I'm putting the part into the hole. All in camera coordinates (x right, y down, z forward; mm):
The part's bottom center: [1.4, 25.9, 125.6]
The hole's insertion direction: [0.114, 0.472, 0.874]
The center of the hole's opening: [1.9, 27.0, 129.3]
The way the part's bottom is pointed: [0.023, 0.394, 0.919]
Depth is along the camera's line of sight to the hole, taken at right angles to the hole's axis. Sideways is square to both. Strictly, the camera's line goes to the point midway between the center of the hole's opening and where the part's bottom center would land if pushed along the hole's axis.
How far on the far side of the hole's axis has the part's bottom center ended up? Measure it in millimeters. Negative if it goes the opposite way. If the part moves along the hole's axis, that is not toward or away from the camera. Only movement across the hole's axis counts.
-1

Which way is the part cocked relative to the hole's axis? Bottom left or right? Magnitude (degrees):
left, 3°

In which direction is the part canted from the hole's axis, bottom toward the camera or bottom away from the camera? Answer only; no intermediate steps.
away
